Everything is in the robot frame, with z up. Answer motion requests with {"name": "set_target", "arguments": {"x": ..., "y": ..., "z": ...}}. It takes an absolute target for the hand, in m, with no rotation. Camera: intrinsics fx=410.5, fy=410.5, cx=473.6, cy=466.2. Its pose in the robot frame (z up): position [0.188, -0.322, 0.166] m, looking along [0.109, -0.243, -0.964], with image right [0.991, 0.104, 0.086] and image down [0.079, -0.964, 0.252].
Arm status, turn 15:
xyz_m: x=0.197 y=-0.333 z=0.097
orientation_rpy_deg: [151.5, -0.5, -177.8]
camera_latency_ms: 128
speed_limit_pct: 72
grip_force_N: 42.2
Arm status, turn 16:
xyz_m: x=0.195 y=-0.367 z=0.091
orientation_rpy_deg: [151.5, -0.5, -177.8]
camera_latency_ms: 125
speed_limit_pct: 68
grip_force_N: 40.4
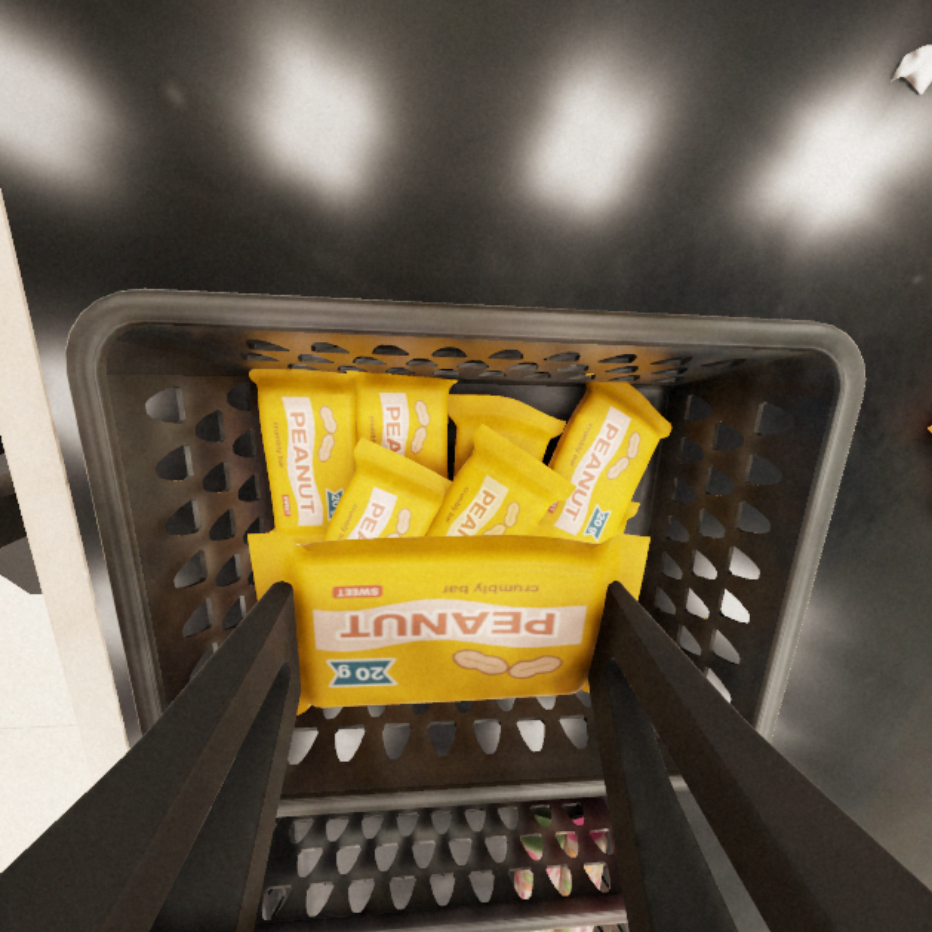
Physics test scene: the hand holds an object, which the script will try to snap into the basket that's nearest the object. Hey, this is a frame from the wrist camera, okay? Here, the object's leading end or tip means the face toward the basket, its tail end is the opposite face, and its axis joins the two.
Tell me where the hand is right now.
x=0.195 y=-0.367 z=0.091
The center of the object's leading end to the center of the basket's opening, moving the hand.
{"name": "set_target", "arguments": {"x": 0.208, "y": -0.382, "z": 0.065}}
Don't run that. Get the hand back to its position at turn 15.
{"name": "set_target", "arguments": {"x": 0.197, "y": -0.333, "z": 0.097}}
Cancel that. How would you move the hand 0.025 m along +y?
{"name": "set_target", "arguments": {"x": 0.195, "y": -0.342, "z": 0.091}}
